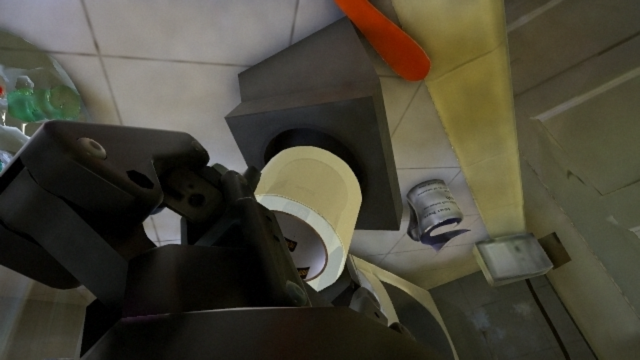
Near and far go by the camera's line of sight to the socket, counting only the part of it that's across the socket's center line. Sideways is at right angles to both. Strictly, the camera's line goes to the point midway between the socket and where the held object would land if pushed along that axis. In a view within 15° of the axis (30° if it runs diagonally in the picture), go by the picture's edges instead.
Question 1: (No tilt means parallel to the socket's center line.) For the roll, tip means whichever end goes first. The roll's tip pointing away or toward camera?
away

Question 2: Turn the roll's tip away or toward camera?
toward

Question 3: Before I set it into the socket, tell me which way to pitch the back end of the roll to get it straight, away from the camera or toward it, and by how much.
Away from the camera by 8°

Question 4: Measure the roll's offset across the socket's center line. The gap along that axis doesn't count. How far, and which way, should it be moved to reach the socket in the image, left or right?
4.5 mm left

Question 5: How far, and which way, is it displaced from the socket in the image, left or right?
4.5 mm right

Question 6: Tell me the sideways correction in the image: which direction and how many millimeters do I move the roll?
Left, 4.5 mm

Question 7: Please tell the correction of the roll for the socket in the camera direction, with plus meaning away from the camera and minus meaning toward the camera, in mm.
-5.7 mm
